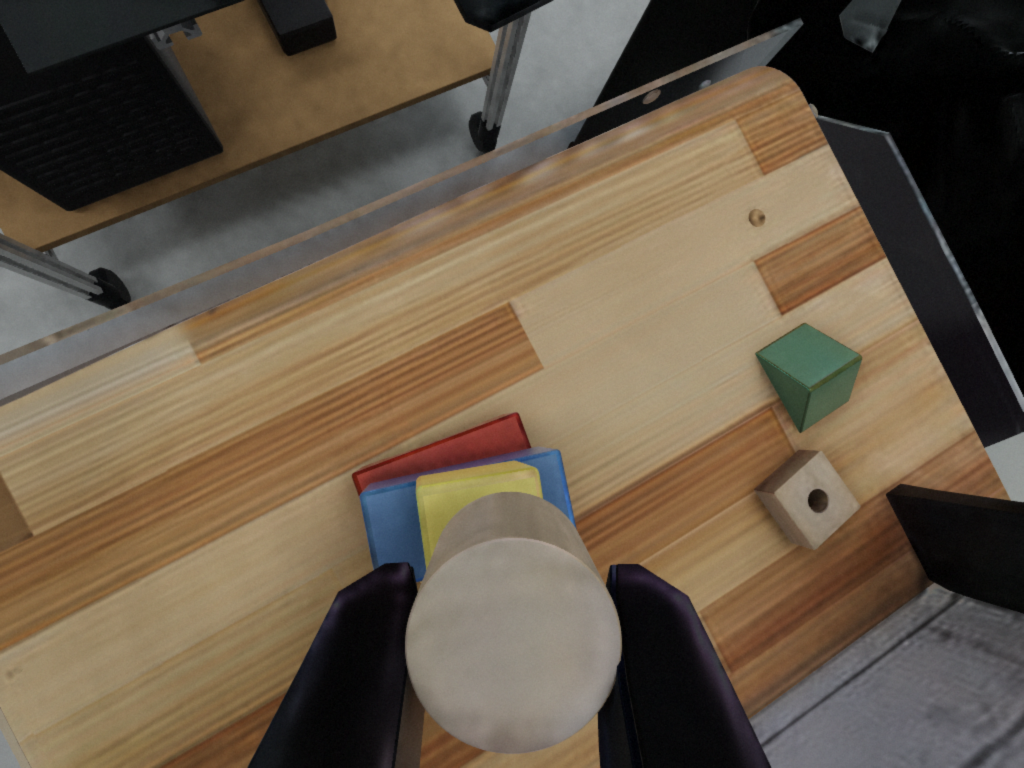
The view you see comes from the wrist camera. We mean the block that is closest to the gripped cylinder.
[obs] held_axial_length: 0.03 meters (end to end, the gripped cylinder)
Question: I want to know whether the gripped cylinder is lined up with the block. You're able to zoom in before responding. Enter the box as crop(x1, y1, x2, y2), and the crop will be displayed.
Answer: crop(350, 428, 690, 768)
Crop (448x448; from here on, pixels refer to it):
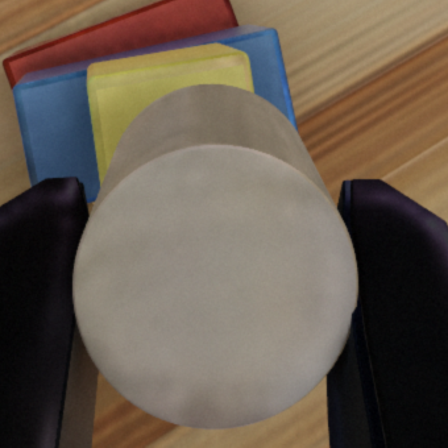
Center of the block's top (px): x=180, y=144
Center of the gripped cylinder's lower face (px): x=210, y=183
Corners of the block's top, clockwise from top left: x=85, y=79, x=249, y=51, x=273, y=207, x=107, y=242
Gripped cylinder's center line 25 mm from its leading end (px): x=214, y=265
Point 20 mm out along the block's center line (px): x=196, y=170
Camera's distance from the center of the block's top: 13.4 cm
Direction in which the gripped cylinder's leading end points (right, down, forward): [-0.02, -0.01, 1.00]
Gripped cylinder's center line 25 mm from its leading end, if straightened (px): x=249, y=243
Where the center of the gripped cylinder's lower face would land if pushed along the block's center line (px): x=183, y=142
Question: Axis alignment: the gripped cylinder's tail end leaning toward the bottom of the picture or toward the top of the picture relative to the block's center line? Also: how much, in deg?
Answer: Down, 4.9°
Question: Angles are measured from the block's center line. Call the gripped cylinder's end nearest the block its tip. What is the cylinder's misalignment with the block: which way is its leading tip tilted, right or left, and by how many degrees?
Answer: Right, 8.3 degrees
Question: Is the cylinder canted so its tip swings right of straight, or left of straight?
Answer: Right
